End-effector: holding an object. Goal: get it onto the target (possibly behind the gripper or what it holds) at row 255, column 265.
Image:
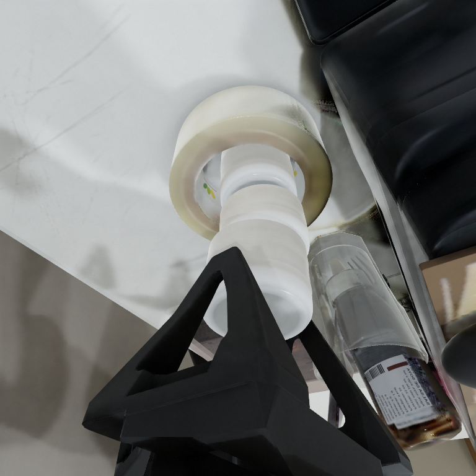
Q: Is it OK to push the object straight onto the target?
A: Not yet. Swing the object's back end 4° right and 3° away from the camera, pivoting on its leading end. Shift the object 4.4 mm right and 6.8 mm away from the camera. Then guide it straight on.
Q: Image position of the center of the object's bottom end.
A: [257, 256]
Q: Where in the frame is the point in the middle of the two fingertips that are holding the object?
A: [261, 284]
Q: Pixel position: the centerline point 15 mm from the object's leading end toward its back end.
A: [256, 277]
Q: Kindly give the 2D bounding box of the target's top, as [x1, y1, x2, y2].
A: [222, 224, 308, 281]
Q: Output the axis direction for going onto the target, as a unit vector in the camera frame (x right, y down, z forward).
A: [-0.01, -0.72, 0.70]
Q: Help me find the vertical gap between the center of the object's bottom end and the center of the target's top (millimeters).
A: 6.2 mm
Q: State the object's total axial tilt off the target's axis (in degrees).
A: 5°
